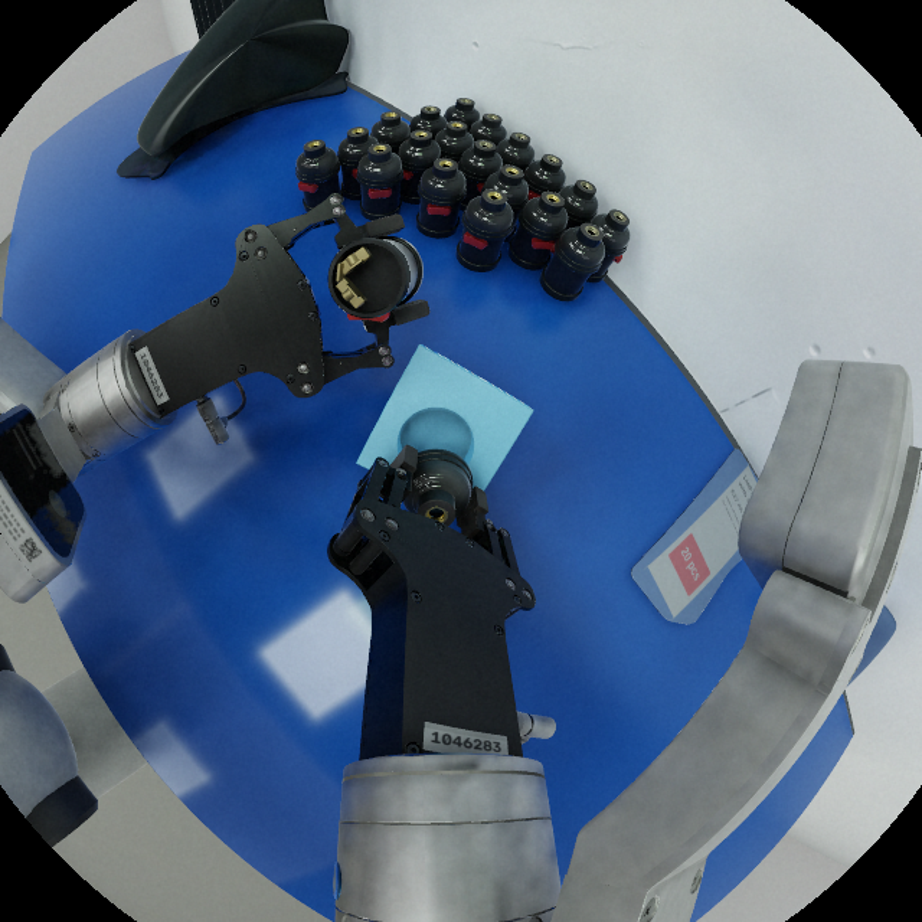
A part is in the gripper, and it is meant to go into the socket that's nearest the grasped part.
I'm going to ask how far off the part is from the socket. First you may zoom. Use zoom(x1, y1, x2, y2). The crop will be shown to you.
zoom(360, 340, 610, 590)
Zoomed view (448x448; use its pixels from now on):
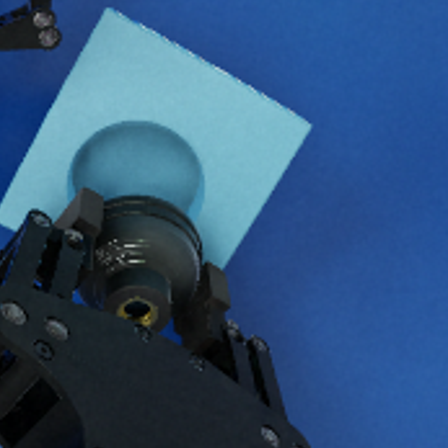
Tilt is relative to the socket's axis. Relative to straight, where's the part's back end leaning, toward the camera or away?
It's leaning away from the camera.
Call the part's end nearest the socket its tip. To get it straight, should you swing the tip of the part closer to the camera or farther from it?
farther
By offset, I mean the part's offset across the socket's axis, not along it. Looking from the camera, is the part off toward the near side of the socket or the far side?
Far side
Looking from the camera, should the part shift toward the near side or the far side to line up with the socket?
Near side
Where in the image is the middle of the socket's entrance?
(135, 188)
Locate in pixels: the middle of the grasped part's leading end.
(135, 250)
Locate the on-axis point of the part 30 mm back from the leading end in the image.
(136, 311)
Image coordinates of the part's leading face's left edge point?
(69, 250)
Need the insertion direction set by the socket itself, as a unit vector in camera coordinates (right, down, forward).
[-0.06, -0.29, 0.96]
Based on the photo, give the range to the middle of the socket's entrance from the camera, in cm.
21.7 cm
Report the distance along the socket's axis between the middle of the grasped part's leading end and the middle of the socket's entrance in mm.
Can't tell exactly when looking along the axis: about 0 to 23 mm. A side view would help.
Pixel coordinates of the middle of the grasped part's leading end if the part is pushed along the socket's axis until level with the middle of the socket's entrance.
(135, 245)
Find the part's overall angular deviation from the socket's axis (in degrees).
15 deg
